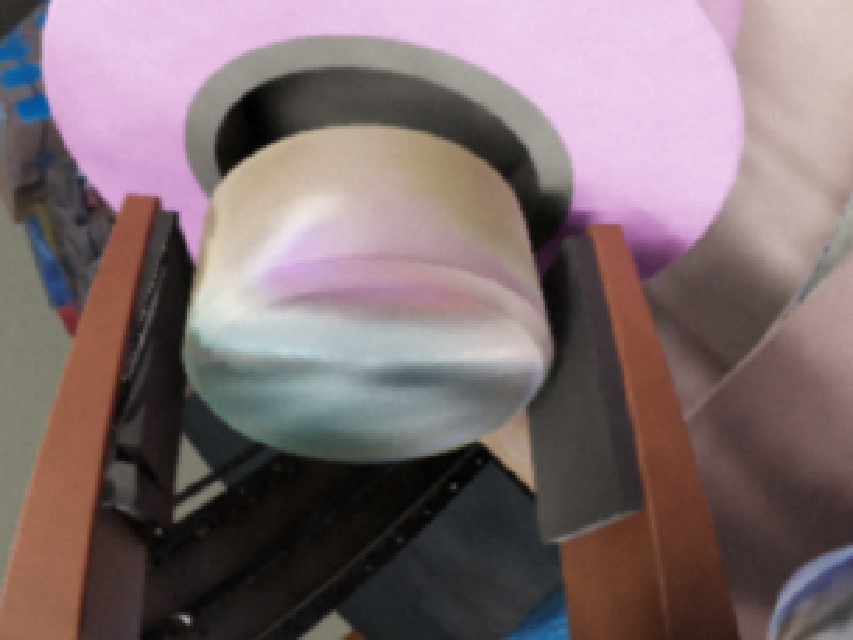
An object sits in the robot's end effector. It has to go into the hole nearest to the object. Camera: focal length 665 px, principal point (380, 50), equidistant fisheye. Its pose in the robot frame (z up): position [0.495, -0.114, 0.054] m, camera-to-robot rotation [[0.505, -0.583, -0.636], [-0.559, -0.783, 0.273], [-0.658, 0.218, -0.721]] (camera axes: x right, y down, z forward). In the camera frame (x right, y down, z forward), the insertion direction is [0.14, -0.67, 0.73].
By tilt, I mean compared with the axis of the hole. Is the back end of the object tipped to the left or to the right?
right
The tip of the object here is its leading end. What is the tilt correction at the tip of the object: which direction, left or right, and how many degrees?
Right, 8.8°
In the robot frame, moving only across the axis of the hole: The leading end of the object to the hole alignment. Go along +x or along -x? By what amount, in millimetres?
+x, 3.0 mm
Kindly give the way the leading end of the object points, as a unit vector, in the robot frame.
[-0.26, 0.66, -0.71]
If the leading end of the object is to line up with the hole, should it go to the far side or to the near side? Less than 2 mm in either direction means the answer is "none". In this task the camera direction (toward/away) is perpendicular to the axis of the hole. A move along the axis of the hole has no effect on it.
Near side
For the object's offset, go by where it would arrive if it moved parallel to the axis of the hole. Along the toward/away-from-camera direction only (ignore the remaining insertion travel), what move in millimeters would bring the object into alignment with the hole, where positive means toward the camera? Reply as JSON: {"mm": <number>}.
{"mm": 3.4}
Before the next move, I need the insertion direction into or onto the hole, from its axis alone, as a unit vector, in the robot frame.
[0.00, 0.64, -0.77]
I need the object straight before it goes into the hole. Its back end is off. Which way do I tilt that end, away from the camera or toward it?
Away from the camera.
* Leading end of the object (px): (364, 257)
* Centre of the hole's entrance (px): (373, 190)
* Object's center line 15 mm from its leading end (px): (366, 343)
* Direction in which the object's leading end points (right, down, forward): [-0.03, -0.52, 0.85]
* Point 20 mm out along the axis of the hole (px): (350, 311)
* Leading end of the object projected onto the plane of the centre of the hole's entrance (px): (374, 203)
